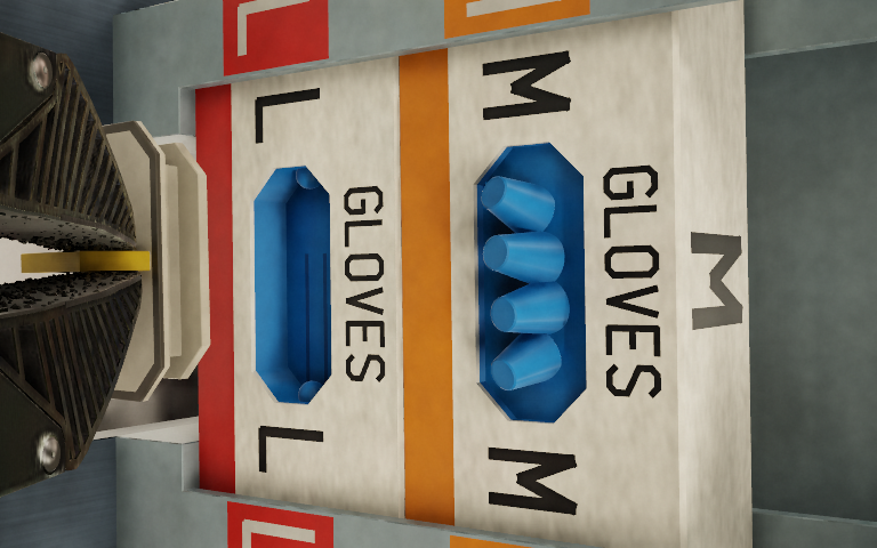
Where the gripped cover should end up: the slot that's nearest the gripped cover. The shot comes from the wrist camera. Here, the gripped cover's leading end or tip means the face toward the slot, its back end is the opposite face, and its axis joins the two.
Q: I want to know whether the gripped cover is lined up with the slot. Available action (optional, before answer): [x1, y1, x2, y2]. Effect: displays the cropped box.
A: [0, 0, 540, 540]
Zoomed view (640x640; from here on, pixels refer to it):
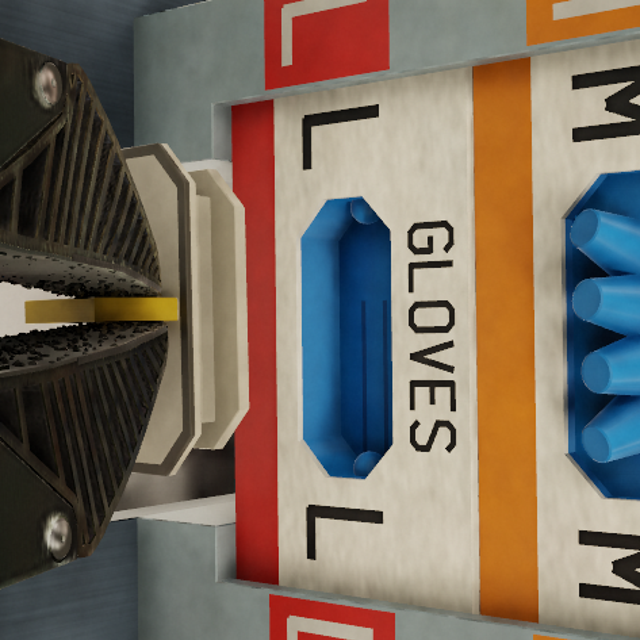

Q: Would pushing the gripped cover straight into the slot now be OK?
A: No. Tilt the gripped cover's back end 3° toward the viewer, pivoting on its leading end. Move the gripped cover 5.4 mm toward the bottom of the picture and 1.9 mm toward the viewer. Then guide it straight in.

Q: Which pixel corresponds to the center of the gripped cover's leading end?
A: (202, 309)

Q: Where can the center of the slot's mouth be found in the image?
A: (343, 337)

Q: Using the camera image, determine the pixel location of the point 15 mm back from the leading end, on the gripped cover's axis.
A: (131, 310)

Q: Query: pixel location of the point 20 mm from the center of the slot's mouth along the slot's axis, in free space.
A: (273, 338)

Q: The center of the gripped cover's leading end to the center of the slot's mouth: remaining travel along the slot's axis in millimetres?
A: 35.9 mm

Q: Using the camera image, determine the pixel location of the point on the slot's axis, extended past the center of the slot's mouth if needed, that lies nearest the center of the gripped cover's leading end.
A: (209, 339)

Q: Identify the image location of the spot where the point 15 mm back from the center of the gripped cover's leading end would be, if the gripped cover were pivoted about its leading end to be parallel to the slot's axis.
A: (134, 308)

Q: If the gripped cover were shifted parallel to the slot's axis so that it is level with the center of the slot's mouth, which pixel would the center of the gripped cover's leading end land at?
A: (336, 311)
